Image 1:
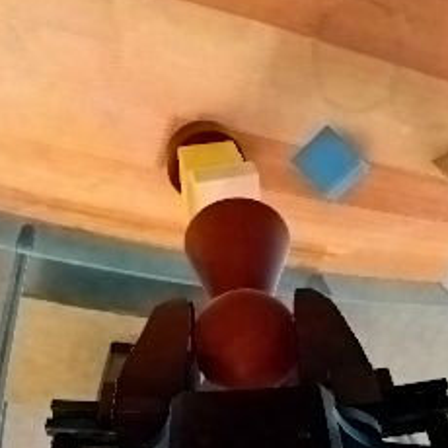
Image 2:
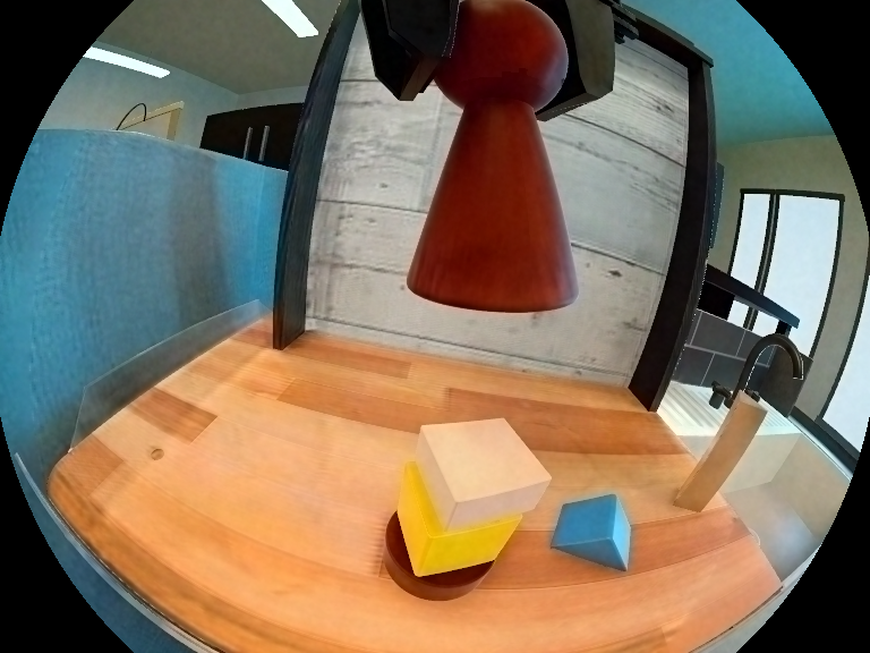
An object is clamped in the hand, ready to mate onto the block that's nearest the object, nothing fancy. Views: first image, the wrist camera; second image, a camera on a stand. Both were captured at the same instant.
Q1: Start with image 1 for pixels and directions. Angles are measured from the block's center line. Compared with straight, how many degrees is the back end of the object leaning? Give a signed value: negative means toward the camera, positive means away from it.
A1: -4°

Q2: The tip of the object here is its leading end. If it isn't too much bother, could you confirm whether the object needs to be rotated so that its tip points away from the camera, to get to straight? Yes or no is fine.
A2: No

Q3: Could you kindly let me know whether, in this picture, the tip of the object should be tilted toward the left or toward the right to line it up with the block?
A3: The tip should be tilted toward the left.

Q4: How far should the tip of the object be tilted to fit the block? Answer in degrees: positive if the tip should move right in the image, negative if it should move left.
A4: -9°

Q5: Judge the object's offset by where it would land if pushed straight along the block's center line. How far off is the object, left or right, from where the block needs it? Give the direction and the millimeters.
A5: 3 mm left

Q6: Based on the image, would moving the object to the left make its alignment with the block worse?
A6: Yes

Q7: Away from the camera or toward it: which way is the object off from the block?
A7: toward

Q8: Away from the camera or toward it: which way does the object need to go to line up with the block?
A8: away

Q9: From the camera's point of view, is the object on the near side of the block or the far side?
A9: The near side.
